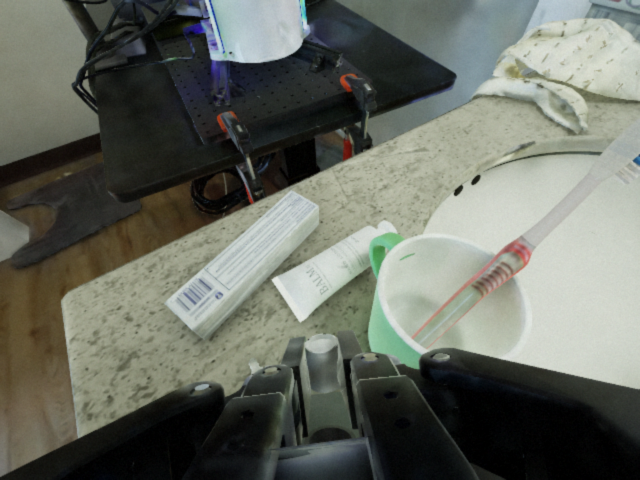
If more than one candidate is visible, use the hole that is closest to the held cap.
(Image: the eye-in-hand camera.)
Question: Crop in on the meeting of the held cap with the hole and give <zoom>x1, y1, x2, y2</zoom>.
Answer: <zoom>210, 250, 440, 480</zoom>
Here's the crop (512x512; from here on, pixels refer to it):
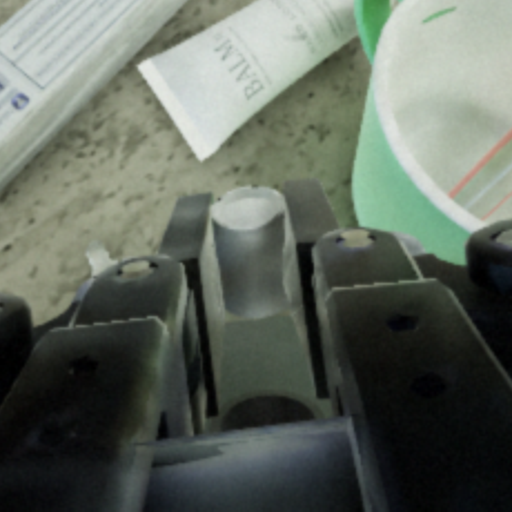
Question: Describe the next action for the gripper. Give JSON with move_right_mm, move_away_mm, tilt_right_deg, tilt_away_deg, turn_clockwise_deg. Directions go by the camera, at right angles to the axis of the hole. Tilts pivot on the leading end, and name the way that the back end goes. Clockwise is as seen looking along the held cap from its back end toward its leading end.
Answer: {"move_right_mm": -0.4, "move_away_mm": 12.9, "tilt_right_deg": 4, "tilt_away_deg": 15, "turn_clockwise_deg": 0}
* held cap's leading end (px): (261,288)
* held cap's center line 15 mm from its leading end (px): (250,218)
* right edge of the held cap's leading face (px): (305,281)
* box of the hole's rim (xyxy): [219, 395, 316, 457]
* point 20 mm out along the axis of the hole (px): (261,326)
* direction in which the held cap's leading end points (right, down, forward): [0.14, 0.97, 0.22]
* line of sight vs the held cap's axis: 52°
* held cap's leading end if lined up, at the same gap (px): (257,262)
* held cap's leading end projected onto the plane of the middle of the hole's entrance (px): (272,467)
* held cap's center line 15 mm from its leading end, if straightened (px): (255,208)
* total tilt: 16°
